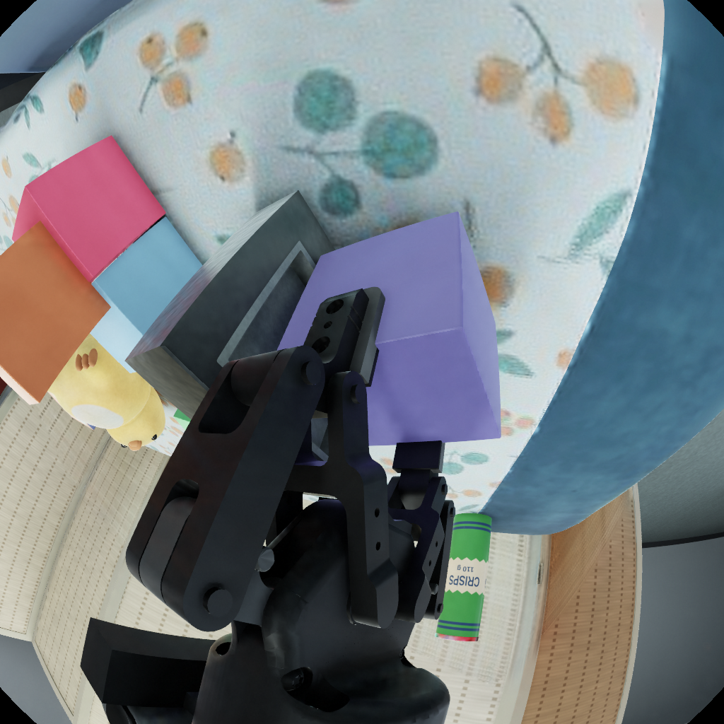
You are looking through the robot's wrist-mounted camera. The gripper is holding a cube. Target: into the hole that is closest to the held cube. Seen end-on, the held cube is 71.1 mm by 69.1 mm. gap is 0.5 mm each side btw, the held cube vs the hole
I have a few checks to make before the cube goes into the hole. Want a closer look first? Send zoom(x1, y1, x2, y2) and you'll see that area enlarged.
zoom(110, 190, 550, 630)
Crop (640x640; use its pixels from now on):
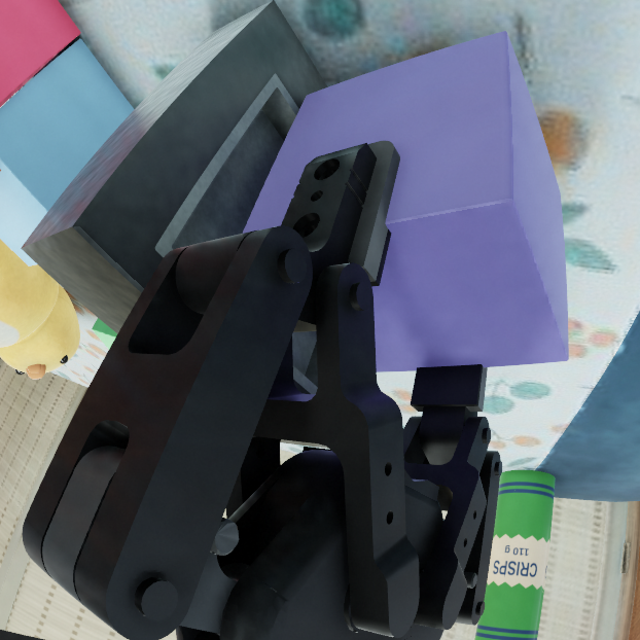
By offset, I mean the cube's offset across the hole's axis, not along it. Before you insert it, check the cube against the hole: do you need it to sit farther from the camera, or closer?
Closer
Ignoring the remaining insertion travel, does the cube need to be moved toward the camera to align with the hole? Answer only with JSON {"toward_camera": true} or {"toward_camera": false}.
{"toward_camera": true}
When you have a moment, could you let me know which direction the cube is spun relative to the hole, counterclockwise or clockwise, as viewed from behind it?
Counterclockwise
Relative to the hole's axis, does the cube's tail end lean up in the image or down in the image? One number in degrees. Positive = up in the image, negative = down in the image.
1
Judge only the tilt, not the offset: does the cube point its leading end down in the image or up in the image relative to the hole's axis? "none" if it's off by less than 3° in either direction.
none
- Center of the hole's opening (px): [298, 238]
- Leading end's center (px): [333, 234]
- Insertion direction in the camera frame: [-0.86, 0.13, 0.49]
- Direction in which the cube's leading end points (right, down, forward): [-0.86, 0.14, 0.48]
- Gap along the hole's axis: 2.2 mm
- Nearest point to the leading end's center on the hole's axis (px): [304, 237]
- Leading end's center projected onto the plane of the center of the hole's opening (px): [328, 235]
